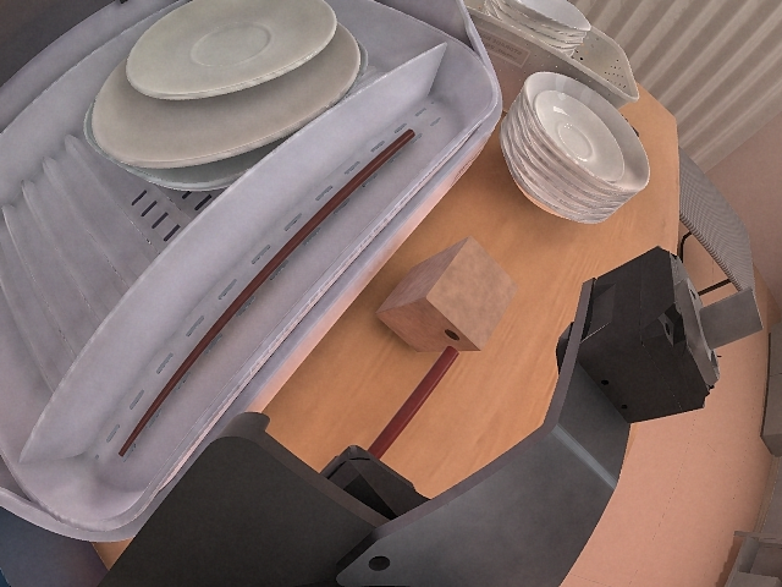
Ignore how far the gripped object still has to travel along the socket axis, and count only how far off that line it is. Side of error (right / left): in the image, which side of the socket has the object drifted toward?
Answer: Right

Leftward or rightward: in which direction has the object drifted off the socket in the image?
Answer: Rightward

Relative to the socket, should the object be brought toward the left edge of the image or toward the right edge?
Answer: It should be brought toward the left edge.

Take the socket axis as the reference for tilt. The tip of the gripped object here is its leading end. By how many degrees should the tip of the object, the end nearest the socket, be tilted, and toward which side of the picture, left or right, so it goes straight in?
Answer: 2° to the left
